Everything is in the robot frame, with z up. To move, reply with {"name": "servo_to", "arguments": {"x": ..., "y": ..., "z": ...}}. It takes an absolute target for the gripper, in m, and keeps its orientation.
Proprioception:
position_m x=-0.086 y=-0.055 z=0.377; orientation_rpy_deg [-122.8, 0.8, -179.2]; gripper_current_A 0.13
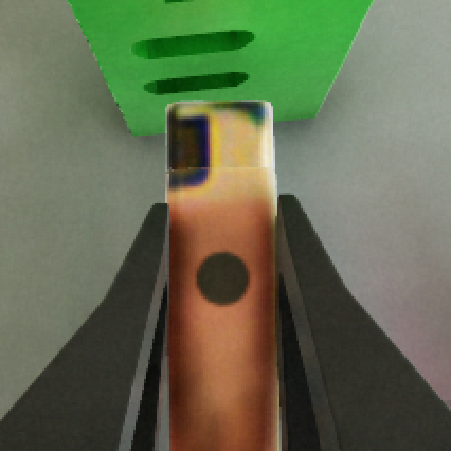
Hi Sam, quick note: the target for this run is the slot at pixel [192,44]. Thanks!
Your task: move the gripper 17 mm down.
{"name": "servo_to", "arguments": {"x": -0.086, "y": -0.055, "z": 0.360}}
